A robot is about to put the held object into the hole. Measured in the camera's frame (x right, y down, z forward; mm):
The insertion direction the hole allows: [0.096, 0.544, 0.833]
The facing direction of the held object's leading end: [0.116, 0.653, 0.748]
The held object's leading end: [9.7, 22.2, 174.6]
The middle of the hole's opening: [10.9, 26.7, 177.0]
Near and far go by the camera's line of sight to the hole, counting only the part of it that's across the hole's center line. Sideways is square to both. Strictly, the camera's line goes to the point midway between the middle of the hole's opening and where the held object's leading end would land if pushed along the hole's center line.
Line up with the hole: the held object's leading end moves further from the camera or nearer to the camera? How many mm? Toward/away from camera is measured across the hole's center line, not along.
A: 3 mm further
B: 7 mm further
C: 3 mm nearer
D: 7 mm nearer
C

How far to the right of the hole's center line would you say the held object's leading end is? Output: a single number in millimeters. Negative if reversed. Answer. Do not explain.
-1

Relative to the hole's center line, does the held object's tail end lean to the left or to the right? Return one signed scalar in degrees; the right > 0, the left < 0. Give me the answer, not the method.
-1

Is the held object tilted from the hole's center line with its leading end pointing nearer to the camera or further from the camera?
Nearer
